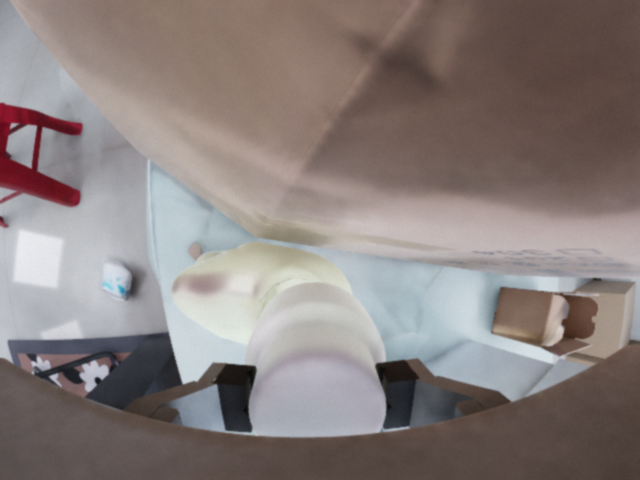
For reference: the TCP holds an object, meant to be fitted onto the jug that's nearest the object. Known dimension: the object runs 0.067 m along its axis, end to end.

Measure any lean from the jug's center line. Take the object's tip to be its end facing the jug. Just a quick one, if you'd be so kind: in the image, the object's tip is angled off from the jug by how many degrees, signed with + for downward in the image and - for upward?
-3°

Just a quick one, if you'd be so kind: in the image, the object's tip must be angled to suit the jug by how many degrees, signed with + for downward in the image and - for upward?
+3°
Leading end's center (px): (314, 337)
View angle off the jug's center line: 17 degrees

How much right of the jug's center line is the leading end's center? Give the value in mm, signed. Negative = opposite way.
1
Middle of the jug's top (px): (297, 318)
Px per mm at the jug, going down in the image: 1.5

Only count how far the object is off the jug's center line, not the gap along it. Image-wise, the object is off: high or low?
Low

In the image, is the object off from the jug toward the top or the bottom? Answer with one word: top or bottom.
bottom
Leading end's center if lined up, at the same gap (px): (313, 336)
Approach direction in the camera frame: [-0.26, 0.05, 0.96]
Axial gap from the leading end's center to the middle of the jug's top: 40 mm
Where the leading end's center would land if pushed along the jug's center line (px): (298, 319)

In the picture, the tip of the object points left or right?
right
